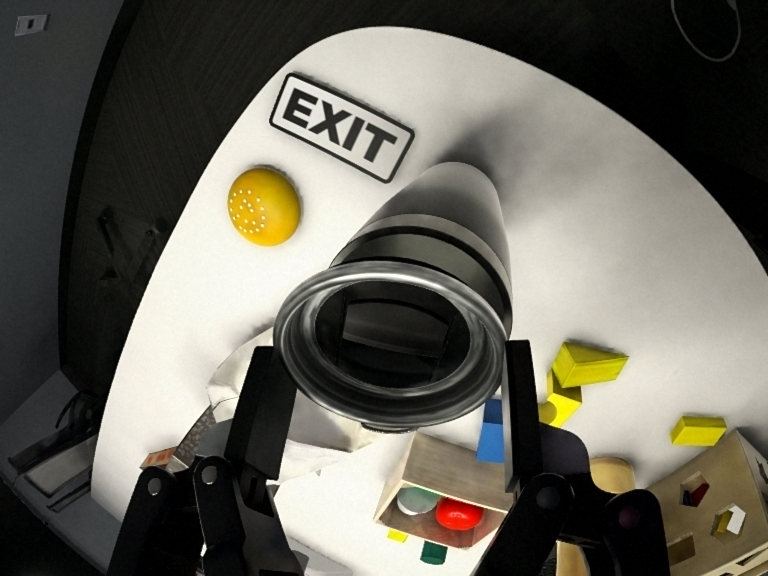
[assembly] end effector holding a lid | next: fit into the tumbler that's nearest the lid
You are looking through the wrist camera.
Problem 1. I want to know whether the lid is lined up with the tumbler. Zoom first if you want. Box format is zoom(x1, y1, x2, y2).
zoom(210, 160, 610, 560)
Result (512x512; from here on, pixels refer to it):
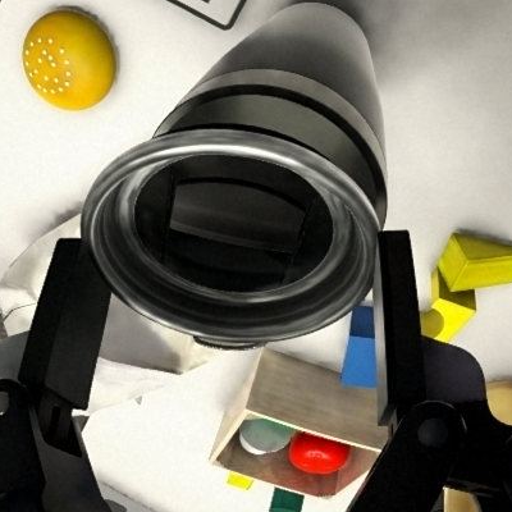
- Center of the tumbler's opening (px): x=259, y=203
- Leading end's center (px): x=232, y=228
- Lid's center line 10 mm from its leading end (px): x=228, y=259
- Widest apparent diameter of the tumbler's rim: 229 px
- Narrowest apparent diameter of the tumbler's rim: 187 px
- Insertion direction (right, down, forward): [0.27, -0.49, 0.83]
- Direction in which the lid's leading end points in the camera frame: [0.12, -0.62, 0.77]
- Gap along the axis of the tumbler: 18.3 mm
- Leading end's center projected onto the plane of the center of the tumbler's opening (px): x=249, y=188

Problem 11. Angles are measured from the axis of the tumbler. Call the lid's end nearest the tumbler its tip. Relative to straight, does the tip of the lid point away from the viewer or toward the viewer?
toward

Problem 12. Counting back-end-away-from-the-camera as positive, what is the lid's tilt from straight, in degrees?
6 degrees

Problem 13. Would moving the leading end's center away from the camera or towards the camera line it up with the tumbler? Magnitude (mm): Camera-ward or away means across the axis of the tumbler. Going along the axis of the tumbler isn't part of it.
Away, 3.6 mm

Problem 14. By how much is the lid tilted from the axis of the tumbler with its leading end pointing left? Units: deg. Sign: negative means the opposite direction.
10

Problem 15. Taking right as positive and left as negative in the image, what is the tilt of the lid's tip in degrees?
-10°
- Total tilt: 12°
